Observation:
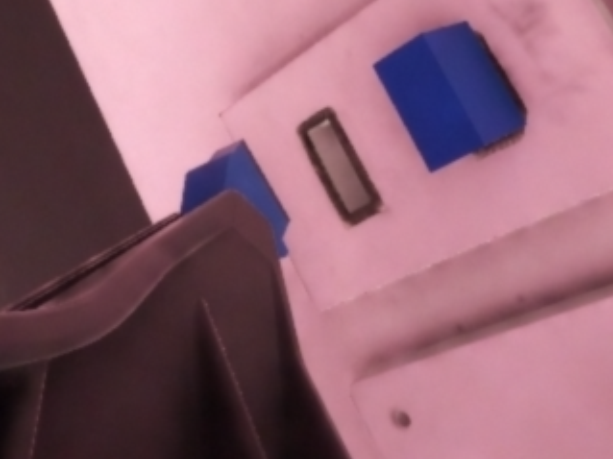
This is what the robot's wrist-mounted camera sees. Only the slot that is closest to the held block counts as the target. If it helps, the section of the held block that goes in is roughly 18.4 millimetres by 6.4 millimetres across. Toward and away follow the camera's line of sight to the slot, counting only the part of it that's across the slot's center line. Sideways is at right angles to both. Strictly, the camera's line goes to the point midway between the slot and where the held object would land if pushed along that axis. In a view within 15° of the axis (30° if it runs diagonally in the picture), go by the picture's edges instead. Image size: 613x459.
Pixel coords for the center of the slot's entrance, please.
(337, 166)

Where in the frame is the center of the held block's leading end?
(253, 185)

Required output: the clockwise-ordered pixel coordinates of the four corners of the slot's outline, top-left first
(304, 132), (327, 118), (372, 202), (347, 215)

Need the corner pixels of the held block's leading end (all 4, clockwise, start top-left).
(215, 151), (243, 138), (290, 220), (262, 231)

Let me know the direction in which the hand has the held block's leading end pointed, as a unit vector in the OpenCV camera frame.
[0.27, -0.28, 0.92]

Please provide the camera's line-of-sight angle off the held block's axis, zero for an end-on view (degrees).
30.1 degrees

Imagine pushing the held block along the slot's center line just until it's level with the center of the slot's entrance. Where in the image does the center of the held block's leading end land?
(325, 156)

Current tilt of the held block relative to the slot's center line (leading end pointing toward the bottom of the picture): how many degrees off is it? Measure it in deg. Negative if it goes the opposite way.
-18.1

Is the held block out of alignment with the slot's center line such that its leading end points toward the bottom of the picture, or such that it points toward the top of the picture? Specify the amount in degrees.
Up, 18.1 degrees

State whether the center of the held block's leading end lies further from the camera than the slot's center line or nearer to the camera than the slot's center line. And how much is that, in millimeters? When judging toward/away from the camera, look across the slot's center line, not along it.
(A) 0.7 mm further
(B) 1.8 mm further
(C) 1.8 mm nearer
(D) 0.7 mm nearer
B

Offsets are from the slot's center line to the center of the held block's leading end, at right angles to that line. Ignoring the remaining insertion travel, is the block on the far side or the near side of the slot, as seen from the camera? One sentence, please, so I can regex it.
It is on the far side.

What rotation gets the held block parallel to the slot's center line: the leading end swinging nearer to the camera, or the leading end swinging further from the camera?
Nearer

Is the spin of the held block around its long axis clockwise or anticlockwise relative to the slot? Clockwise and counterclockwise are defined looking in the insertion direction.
Clockwise

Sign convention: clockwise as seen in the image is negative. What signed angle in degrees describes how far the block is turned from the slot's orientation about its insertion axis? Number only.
-8.7

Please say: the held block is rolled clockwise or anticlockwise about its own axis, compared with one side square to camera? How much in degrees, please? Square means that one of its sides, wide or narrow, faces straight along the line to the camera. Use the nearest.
Clockwise, 32.6 degrees

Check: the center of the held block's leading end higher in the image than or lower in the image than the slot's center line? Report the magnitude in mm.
Higher, 3.0 mm

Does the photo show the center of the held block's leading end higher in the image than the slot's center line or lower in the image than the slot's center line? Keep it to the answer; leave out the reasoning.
Higher
